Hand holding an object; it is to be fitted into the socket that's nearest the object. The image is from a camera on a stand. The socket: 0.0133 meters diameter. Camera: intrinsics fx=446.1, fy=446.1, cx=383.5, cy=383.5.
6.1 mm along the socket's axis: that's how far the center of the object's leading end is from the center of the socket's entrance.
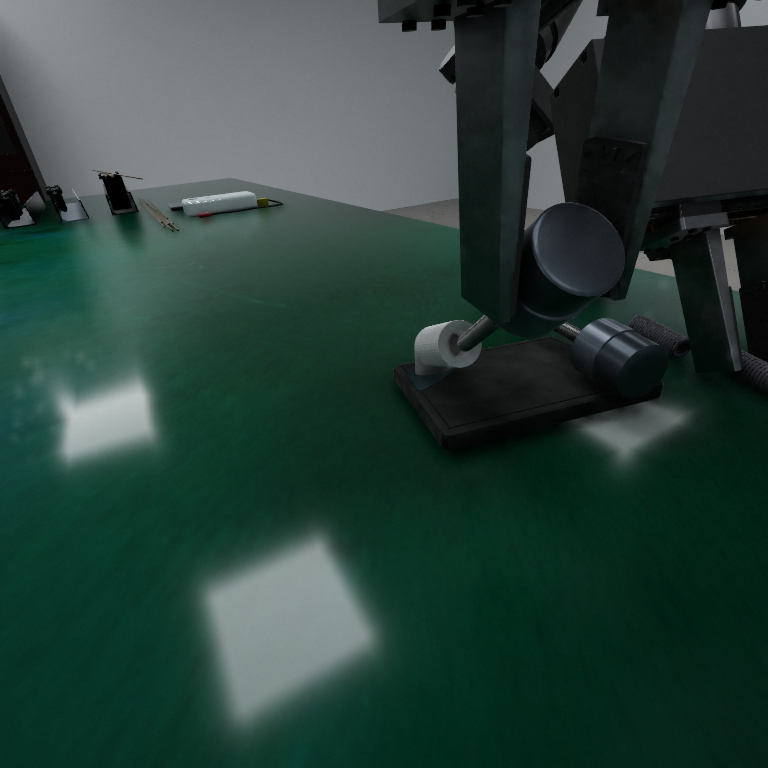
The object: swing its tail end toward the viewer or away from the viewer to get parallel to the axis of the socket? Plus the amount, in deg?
2 deg away
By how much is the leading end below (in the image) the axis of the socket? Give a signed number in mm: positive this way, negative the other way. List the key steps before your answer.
Leading end at (465, 343), socket at (460, 344)
Gap along the axis ≈ 6.1 mm
Pushed straight in, it lands at (460, 344)
Its miss has a component of 0.0 px toward the top of the picture
Scale that way ≈ 2.03 px/mm
Offset = 0.0 / 2.03 = 0.0 mm
So: 0.0
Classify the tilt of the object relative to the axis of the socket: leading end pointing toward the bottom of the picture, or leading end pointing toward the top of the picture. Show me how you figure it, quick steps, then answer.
Leading end at (465, 343)
50 mm back along its center line: (512, 304)
If it were straight, that would be at (520, 338)
The difference has a component of 34.8 px toward the top of the picture
At about 2.71 px/mm, that's 34.8 / 2.71 = 12.8 mm
Its tail end leans asin(12.8 / 50) = 15° that way, so its leading end points toward the bottom of the picture
So: down
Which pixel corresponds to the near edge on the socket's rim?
(447, 345)
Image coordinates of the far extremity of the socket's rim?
(472, 342)
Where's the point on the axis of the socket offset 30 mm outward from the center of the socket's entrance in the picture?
(488, 341)
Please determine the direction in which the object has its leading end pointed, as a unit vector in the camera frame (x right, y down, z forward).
[-0.18, 0.21, 0.96]
